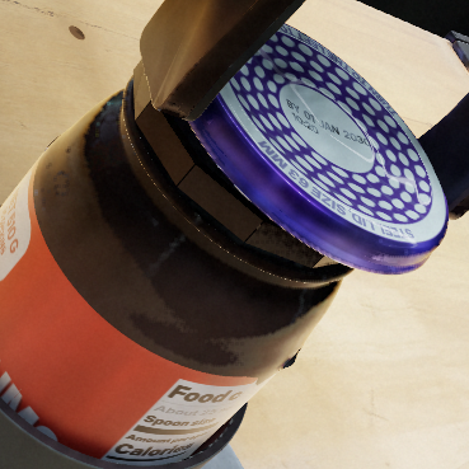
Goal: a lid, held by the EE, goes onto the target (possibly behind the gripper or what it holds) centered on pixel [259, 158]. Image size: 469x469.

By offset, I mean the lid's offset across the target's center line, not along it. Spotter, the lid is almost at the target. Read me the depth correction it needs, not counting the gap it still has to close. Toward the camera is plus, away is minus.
-0.9 mm

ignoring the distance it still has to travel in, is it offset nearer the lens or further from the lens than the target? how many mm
nearer the lens, 0.9 mm

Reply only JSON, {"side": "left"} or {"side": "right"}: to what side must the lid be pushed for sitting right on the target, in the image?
{"side": "left"}

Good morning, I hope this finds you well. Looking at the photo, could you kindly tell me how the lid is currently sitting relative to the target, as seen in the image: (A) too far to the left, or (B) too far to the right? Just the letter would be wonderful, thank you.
B
